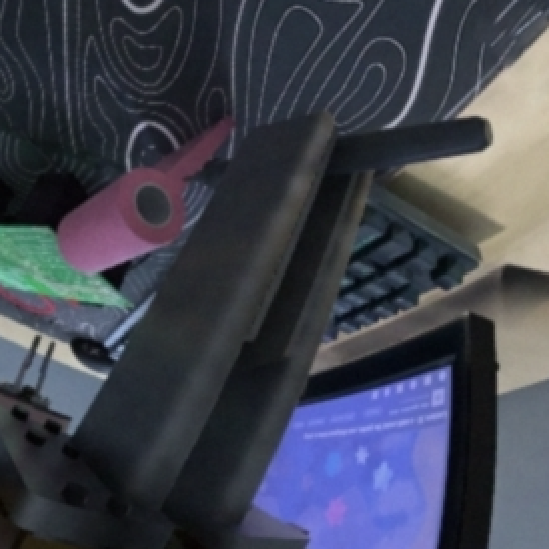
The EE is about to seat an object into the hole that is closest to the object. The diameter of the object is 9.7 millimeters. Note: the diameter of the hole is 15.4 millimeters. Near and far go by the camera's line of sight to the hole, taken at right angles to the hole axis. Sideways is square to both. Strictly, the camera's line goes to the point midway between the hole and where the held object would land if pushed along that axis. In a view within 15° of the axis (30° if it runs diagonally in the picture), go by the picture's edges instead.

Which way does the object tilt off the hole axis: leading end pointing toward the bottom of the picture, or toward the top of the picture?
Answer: Up
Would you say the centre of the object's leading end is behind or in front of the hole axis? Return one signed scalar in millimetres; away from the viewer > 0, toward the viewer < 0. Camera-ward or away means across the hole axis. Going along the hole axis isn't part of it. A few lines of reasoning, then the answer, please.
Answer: Leading end at (182, 180), hole at (153, 205)
Gap along the axis ≈ 20.6 mm
Pushed straight in, it lands at (148, 199)
Its miss has a component of 2.3 px toward the viewer
Scale that way ≈ 2.1 px/mm
Offset = 2.3 / 2.1 = 1.1 mm
Answer: -1.1
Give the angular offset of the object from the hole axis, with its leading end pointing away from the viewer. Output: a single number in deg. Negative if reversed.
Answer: 12
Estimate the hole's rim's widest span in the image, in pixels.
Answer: 42 px
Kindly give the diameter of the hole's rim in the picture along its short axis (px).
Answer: 32 px
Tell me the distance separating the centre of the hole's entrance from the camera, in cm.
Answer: 16.8 cm
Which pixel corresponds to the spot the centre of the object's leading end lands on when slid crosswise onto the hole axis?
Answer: (188, 186)
